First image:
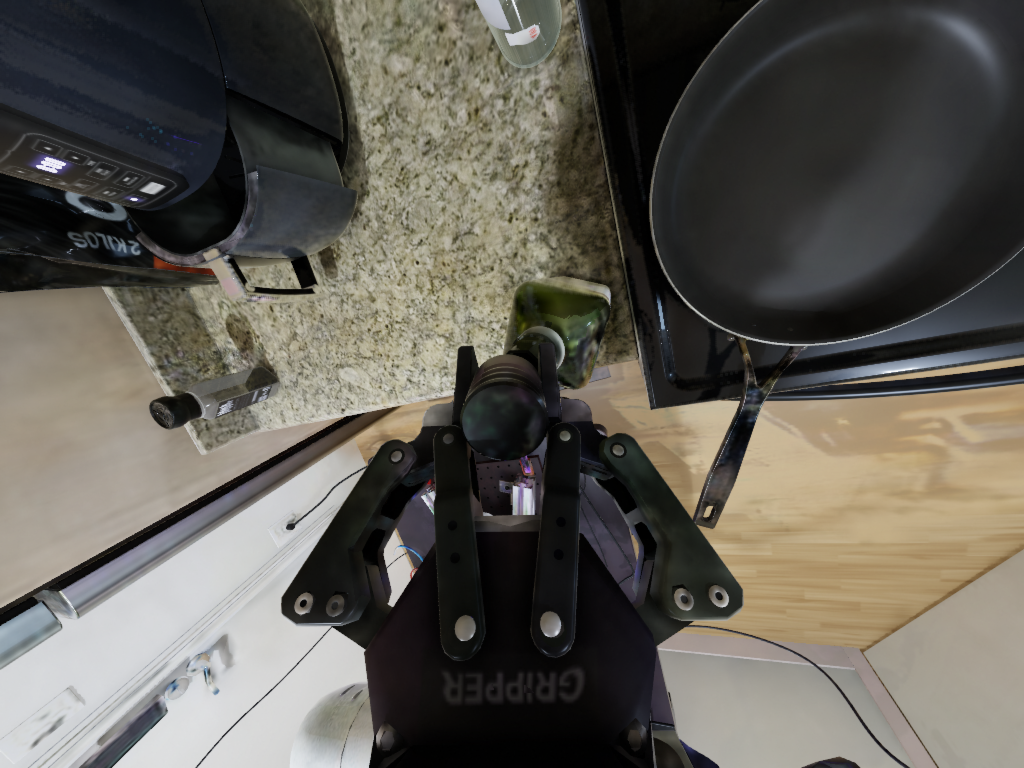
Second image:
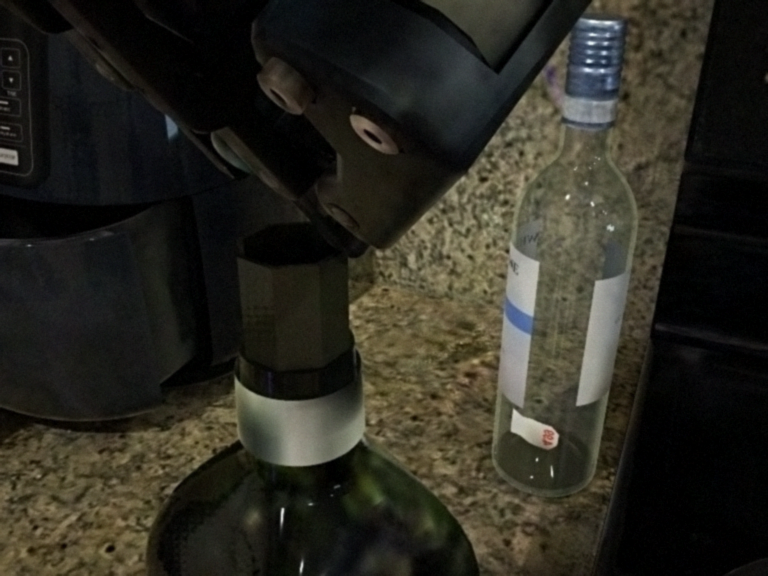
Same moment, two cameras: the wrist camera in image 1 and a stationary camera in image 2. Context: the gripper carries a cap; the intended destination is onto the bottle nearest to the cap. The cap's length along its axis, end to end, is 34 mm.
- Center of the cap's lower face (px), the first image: [507, 387]
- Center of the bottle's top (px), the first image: [520, 372]
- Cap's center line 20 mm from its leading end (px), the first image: [505, 406]
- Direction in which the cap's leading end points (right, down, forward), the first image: [0.01, -0.36, 0.93]
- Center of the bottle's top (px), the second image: [291, 243]
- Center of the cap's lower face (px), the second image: [286, 143]
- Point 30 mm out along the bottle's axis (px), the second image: [284, 109]
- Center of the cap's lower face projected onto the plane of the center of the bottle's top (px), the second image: [292, 243]
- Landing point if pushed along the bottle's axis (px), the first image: [520, 372]

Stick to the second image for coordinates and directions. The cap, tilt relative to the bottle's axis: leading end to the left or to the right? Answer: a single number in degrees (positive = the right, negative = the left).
-10

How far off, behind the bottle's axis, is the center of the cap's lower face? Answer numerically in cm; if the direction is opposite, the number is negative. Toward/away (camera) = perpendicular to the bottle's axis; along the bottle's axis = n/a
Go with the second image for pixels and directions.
0.0

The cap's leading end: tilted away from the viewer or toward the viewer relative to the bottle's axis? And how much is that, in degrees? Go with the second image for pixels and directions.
12° away
